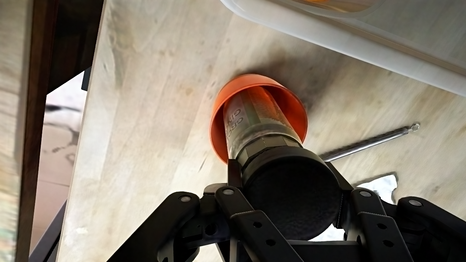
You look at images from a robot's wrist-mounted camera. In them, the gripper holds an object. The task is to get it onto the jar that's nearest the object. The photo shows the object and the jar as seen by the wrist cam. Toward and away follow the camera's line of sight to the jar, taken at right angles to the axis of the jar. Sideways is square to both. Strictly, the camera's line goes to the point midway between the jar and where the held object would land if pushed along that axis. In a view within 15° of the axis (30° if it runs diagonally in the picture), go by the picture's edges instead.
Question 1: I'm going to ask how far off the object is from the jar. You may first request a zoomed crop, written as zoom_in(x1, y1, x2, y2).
zoom_in(220, 90, 360, 230)
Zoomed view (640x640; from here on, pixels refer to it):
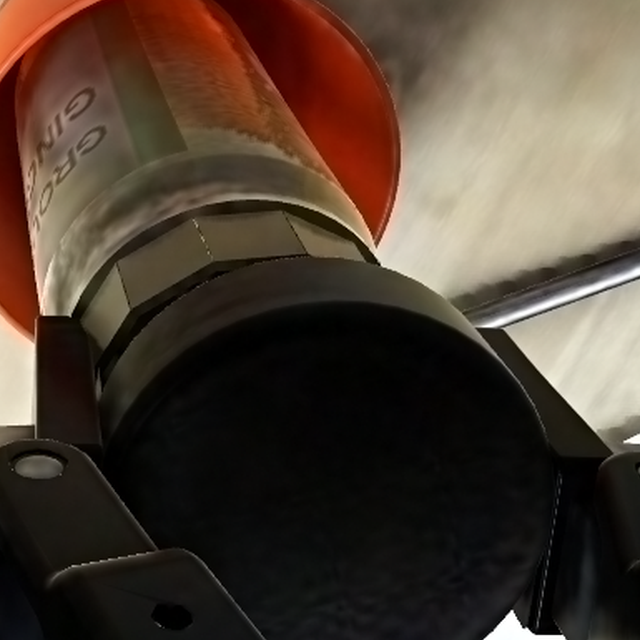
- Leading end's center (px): (298, 449)
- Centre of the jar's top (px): (253, 403)
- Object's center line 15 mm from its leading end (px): (326, 520)
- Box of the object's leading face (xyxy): [88, 252, 506, 629]
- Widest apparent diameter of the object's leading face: 422 px
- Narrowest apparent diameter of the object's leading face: 371 px
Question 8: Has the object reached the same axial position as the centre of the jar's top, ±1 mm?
No
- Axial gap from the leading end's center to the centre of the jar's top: 10.6 mm
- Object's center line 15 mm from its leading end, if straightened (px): (337, 539)
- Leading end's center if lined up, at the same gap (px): (275, 457)
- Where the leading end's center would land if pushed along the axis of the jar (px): (274, 395)
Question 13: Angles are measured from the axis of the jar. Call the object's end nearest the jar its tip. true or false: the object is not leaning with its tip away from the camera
false
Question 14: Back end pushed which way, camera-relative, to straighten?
Away from the camera.
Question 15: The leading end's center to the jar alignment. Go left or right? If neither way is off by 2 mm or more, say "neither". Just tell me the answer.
Left
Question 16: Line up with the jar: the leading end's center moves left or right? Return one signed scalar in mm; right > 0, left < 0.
-2.7
